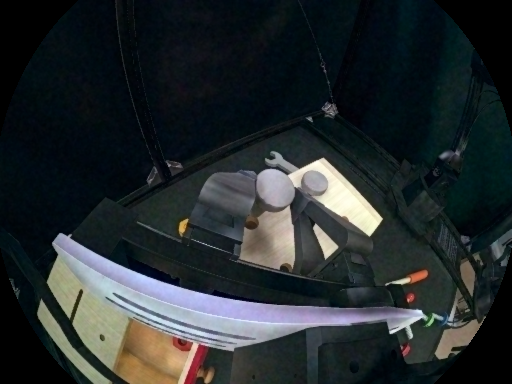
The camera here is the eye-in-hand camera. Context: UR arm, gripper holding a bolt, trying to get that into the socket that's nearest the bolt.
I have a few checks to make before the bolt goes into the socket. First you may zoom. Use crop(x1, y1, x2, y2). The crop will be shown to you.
crop(210, 160, 310, 260)
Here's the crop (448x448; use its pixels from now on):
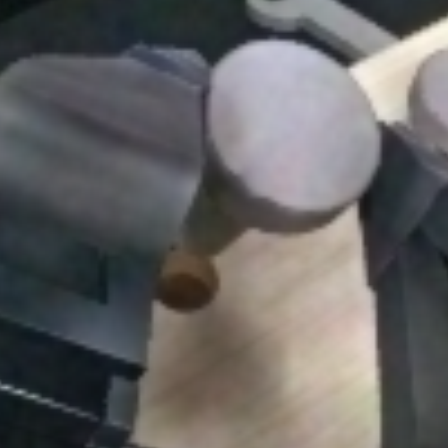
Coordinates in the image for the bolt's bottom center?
(200, 229)
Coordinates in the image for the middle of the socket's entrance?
(184, 280)
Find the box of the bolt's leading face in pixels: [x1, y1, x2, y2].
[169, 199, 230, 259]
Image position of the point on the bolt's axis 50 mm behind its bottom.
(286, 133)
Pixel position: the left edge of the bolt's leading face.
(170, 220)
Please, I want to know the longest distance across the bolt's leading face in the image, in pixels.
64 px
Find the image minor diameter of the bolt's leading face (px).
57 px
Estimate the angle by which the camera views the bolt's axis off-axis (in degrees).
26°
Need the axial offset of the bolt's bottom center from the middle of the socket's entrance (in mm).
6 mm
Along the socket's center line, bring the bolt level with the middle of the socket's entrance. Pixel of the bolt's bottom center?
(197, 242)
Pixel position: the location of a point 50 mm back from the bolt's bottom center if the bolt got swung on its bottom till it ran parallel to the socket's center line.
(229, 89)
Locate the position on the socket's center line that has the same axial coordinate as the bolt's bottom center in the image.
(186, 267)
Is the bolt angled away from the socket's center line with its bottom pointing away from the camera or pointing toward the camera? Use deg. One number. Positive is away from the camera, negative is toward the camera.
7
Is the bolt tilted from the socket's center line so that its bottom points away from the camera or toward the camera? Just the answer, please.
Away
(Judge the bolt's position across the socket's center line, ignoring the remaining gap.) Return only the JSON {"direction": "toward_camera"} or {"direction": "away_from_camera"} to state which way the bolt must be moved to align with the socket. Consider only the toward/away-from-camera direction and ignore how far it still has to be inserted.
{"direction": "toward_camera"}
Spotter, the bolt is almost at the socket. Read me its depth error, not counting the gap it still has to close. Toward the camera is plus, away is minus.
-10 mm
